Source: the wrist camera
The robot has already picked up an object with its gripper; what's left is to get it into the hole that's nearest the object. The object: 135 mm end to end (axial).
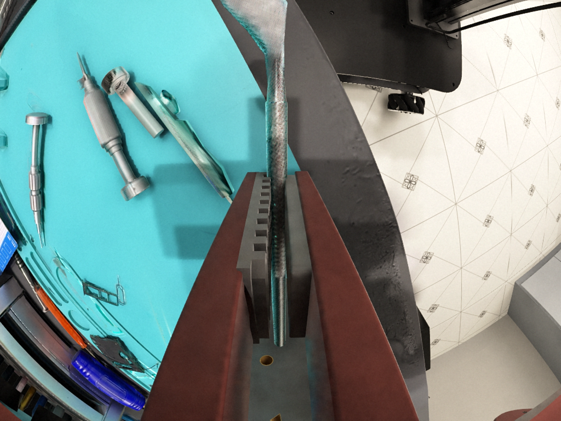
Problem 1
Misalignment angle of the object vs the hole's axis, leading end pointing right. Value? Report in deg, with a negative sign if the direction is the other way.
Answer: -0.4
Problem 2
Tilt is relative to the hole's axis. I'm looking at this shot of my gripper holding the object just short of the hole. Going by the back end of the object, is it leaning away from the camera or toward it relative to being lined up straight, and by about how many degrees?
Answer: Toward the camera, 5.7°
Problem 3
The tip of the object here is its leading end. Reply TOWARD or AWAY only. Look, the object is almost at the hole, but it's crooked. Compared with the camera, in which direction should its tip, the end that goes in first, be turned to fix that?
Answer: TOWARD
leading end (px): (279, 342)
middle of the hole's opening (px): (266, 360)
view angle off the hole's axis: 33.6°
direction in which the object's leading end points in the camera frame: [0.01, 0.88, 0.47]
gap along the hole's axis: 15.3 mm
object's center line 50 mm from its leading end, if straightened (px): (276, 254)
